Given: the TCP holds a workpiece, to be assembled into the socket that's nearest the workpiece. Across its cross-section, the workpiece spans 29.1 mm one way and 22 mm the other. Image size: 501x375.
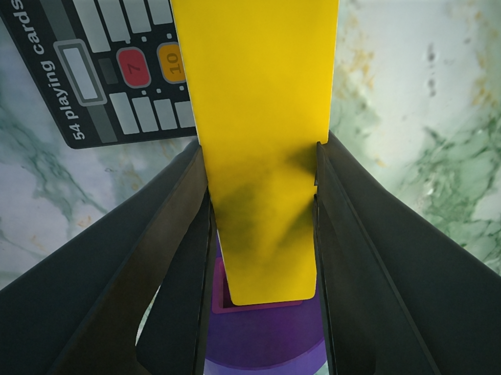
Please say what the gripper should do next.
Shift the workpiece 6 mm to the left and 14 mm away from the viewer. Then slide it straight in.
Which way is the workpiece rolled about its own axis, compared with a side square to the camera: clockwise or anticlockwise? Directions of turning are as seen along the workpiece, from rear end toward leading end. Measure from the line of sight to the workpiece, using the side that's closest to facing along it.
Anticlockwise
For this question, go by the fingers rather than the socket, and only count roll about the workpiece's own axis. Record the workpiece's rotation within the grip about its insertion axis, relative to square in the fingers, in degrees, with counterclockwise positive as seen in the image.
+6°
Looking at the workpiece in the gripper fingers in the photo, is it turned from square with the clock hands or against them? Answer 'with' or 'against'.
against
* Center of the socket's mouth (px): [255, 279]
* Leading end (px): [270, 277]
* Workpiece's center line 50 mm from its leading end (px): [264, 172]
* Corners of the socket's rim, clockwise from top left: [219, 260], [287, 253], [296, 300], [218, 308]
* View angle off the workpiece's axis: 35 degrees
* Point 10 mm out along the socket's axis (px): [252, 265]
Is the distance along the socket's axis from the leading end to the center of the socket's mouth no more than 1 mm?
No
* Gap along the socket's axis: 18 mm
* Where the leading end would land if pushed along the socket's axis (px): [273, 304]
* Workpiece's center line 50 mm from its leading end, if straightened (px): [259, 170]
